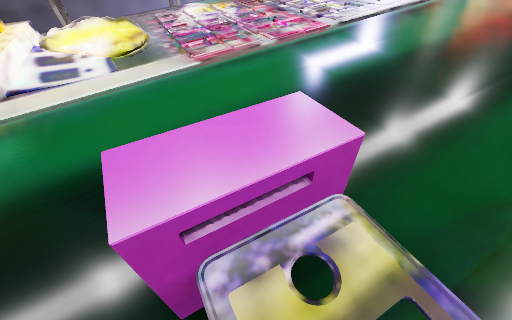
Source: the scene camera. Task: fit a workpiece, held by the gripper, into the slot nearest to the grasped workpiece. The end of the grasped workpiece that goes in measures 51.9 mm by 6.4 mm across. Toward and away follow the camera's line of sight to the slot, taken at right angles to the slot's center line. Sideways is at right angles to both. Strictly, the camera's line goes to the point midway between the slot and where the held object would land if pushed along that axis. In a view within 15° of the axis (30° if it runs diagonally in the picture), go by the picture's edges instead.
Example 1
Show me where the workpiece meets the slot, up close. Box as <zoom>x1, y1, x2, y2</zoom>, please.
<zoom>70, 10, 380, 320</zoom>
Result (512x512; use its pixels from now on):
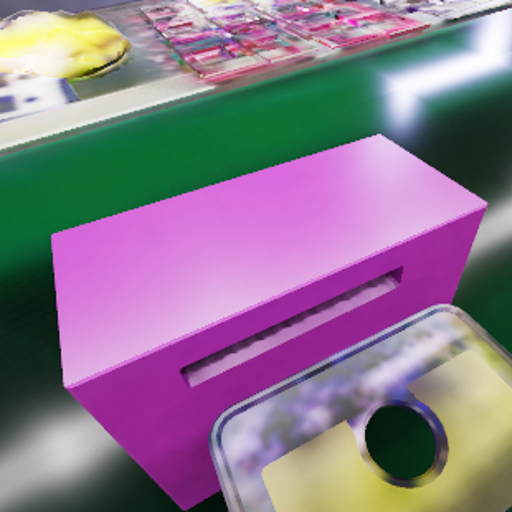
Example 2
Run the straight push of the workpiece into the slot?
Not yet. Shift the workpiece 0.002 m to the left and 0.004 m away from the viewer. Then push it straight in.
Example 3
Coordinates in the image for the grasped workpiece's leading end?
[340, 358]
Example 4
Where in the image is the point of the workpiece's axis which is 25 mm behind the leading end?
[434, 496]
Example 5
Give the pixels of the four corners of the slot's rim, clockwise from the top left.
[178, 369], [404, 264], [399, 286], [188, 389]
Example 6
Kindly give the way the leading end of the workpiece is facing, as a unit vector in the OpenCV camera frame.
[-0.48, -0.58, 0.66]
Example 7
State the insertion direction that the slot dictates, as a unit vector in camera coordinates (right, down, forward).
[-0.49, -0.59, 0.65]
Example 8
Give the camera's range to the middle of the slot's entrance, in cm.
8.3 cm
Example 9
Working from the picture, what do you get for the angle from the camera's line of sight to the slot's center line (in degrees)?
58 degrees
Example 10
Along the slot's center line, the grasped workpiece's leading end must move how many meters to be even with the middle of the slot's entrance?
0.014 m
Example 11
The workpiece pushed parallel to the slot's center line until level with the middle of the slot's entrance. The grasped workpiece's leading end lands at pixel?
[304, 308]
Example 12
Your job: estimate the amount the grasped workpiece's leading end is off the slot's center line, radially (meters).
0.005 m
